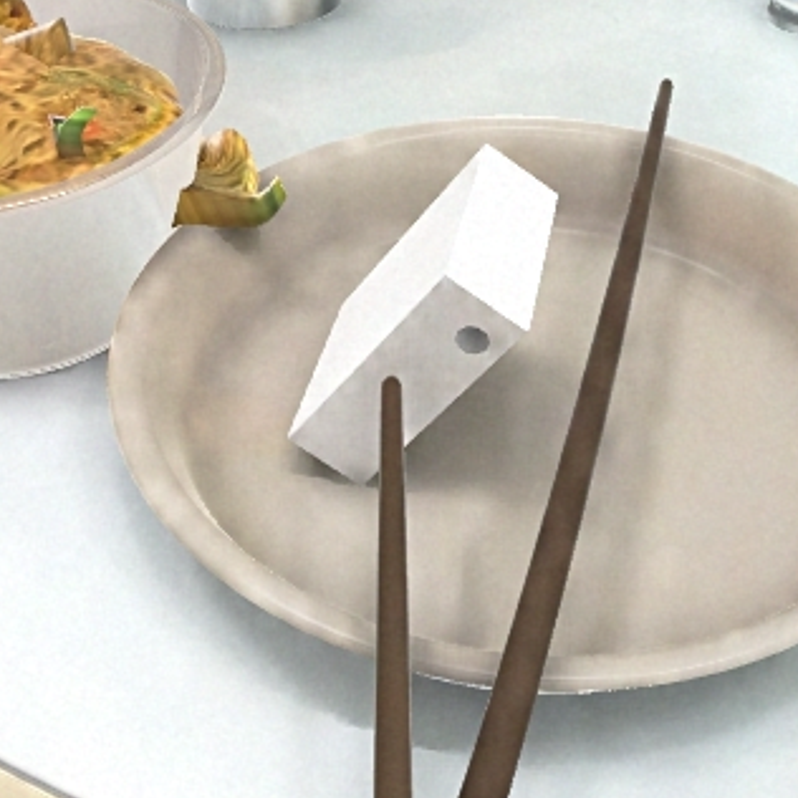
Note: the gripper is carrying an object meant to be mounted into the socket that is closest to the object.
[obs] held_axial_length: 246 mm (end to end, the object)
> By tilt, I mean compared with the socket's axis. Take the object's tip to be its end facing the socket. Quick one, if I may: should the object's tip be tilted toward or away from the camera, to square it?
Away
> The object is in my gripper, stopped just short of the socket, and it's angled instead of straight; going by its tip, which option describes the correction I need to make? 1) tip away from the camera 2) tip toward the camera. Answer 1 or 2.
1
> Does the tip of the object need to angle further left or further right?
Further right
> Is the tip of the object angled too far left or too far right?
Too far left
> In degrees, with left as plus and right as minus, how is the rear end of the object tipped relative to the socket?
-14°
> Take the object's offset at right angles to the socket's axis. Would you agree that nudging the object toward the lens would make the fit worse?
No
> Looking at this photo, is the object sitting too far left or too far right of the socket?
It's sitting too far left.
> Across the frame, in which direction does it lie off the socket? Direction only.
left
